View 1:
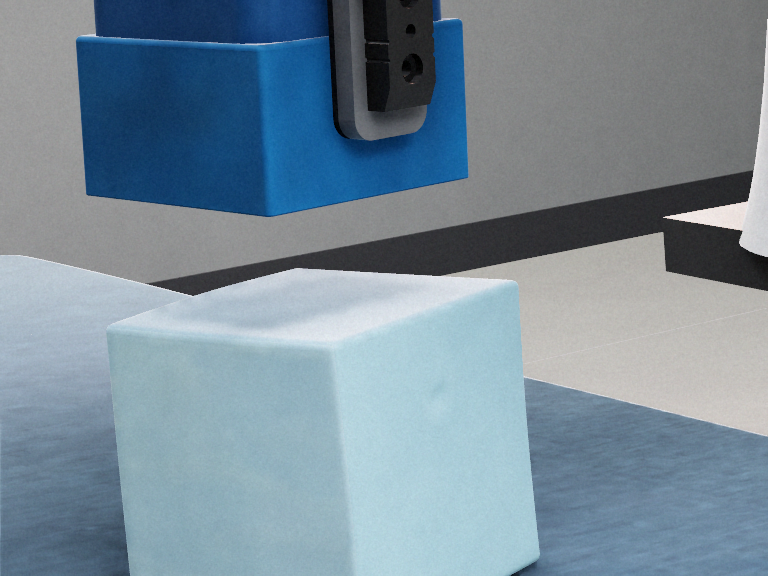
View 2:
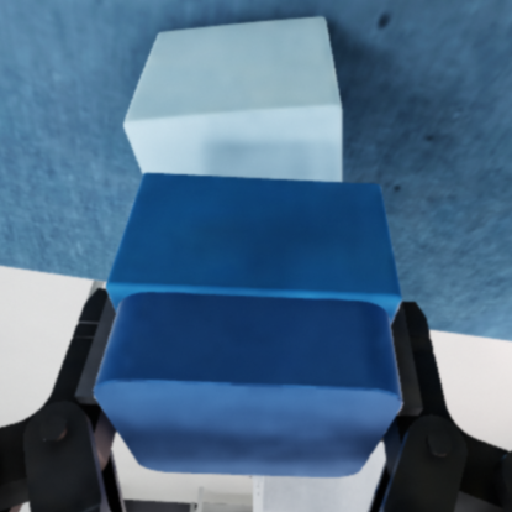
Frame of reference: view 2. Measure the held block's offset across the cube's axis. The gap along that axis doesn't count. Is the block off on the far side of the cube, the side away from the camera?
No
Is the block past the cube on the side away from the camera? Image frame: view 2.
No
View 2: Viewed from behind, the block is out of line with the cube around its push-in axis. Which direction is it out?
Clockwise
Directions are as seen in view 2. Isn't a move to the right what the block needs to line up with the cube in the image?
No
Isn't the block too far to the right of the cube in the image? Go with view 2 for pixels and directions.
Yes
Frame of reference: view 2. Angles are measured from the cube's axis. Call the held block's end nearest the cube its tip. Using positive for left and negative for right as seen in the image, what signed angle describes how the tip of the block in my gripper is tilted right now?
-2°
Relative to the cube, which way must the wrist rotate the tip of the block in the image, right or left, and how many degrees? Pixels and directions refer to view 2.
Left, 2 degrees
